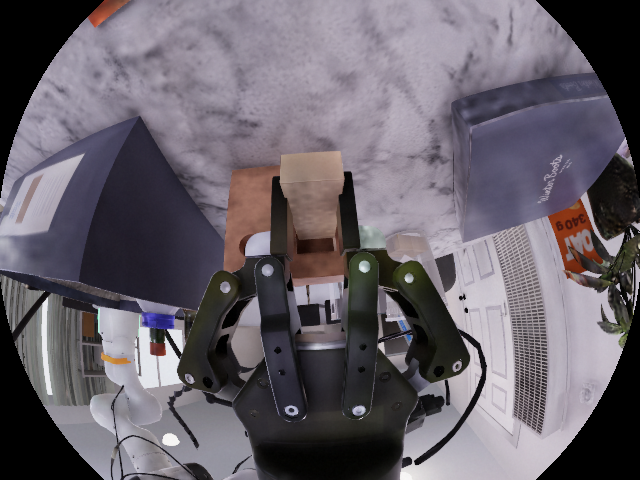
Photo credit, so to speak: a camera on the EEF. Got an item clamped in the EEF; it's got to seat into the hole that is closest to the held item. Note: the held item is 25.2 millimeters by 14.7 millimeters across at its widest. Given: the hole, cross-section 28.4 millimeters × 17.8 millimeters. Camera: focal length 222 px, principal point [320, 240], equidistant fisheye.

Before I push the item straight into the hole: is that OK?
Not yet. Tilt the item's rear end 3° right and 5° farther from the camera, pivoting on its leading end. Move the item 7.4 mm closer to the camera. Then guide it straight in.
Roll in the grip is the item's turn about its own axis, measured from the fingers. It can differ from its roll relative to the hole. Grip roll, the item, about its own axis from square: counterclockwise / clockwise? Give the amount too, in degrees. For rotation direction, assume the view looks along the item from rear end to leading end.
Counterclockwise, 1°
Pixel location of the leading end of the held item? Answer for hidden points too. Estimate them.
[316, 229]
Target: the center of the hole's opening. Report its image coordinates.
[315, 240]
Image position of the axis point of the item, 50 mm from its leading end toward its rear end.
[313, 195]
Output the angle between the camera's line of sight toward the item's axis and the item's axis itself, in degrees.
20°
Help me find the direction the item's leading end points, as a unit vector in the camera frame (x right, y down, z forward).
[0.01, 0.29, 0.96]
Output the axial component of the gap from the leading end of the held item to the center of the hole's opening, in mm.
3.6 mm
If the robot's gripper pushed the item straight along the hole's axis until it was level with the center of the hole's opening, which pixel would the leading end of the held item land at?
[315, 231]
